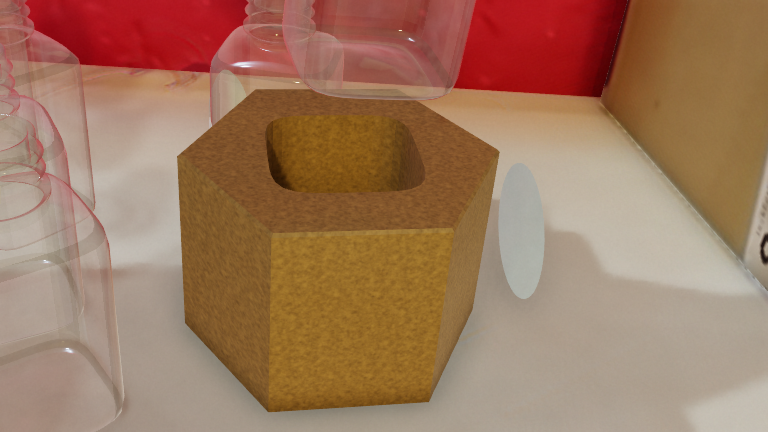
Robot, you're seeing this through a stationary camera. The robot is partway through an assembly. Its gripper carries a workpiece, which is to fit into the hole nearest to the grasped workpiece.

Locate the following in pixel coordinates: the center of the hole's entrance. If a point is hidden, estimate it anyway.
(343, 151)

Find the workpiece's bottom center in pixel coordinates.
(364, 68)

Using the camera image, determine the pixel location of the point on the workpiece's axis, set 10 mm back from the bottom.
(373, 16)

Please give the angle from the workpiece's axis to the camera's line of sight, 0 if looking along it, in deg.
65°

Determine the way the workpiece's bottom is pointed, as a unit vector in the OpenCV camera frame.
[-0.17, 0.82, 0.55]

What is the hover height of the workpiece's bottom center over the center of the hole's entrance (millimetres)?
20.3 mm

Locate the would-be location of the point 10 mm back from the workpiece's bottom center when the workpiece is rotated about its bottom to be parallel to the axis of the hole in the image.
(368, 15)

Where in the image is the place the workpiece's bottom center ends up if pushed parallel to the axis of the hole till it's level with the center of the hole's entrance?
(357, 164)

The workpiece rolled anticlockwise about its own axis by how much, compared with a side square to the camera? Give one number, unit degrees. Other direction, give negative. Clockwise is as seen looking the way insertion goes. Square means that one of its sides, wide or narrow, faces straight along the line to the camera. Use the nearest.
18

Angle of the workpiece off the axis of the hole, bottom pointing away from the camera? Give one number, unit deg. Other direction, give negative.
0

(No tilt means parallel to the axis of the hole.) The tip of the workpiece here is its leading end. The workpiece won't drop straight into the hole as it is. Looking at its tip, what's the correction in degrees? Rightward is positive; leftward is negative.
+5°

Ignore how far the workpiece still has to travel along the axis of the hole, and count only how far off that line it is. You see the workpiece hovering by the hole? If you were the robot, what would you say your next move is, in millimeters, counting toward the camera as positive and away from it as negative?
-4.6 mm

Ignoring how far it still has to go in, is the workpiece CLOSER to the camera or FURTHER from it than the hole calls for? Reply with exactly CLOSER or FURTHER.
CLOSER

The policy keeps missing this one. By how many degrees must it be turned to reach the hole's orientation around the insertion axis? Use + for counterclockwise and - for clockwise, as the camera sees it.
-5°

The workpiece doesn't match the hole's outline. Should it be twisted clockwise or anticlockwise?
clockwise

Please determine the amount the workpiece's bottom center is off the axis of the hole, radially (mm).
5.5 mm
